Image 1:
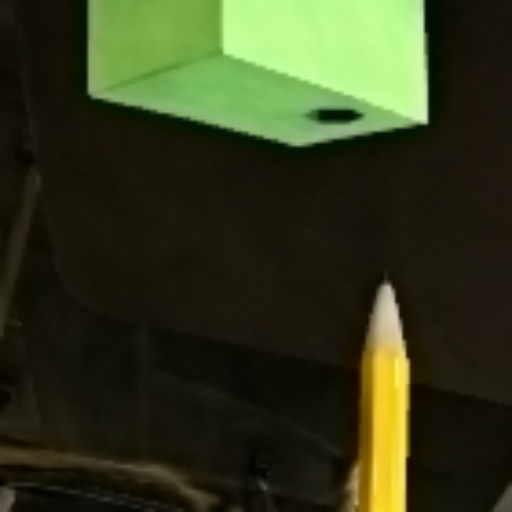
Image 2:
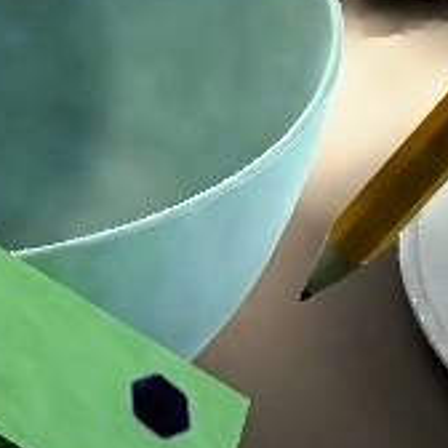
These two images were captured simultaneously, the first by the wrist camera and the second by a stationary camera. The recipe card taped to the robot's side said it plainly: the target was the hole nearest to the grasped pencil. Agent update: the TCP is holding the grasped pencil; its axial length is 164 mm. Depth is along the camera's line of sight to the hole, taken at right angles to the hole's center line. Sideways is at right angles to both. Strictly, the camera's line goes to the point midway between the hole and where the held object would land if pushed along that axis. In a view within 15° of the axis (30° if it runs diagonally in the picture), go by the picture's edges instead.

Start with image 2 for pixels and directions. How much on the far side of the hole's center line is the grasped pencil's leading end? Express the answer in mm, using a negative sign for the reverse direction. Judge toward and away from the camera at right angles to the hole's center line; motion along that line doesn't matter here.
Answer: +7.9
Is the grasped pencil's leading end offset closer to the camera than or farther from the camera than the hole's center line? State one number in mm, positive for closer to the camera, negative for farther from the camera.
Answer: -7.9
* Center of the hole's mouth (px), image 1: (334, 115)
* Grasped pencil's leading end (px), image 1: (385, 269)
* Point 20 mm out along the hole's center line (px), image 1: (335, 232)
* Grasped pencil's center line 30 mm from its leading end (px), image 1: (382, 452)
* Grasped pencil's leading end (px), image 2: (301, 299)
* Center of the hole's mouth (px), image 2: (160, 406)
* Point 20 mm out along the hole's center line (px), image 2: (237, 339)
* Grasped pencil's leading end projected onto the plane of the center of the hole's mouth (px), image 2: (199, 387)
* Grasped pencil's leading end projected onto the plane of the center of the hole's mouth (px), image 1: (383, 115)
